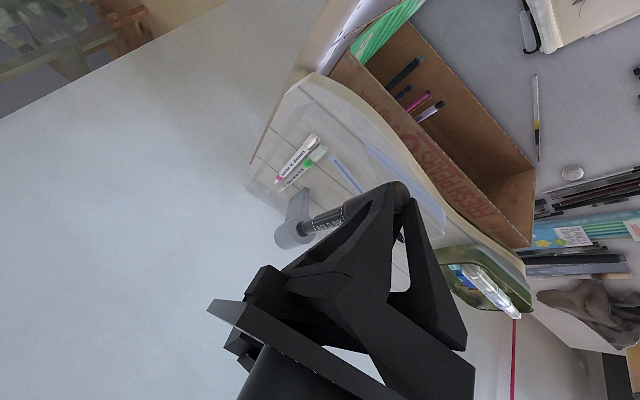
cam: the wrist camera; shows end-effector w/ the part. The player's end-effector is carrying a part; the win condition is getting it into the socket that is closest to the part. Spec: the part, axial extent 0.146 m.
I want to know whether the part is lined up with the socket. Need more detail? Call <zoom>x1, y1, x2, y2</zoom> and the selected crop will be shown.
<zoom>250, 180, 350, 280</zoom>
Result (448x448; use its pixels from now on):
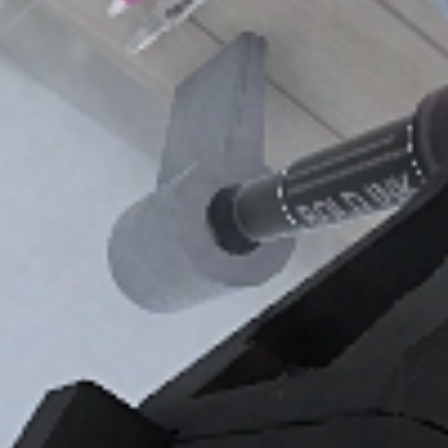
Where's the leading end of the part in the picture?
(254, 211)
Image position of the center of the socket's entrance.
(237, 219)
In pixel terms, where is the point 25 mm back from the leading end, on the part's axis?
(296, 197)
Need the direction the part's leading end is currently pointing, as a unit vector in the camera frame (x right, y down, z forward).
[-0.43, 0.23, 0.87]
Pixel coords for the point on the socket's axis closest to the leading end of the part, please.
(264, 206)
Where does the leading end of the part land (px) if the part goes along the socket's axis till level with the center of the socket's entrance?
(227, 224)
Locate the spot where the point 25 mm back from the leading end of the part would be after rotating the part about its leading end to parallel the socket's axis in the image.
(300, 190)
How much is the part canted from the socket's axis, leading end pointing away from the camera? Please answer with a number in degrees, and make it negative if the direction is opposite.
4.1
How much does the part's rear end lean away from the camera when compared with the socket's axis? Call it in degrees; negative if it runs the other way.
-4.1
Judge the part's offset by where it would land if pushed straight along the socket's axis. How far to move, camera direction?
3.2 mm away from the camera.
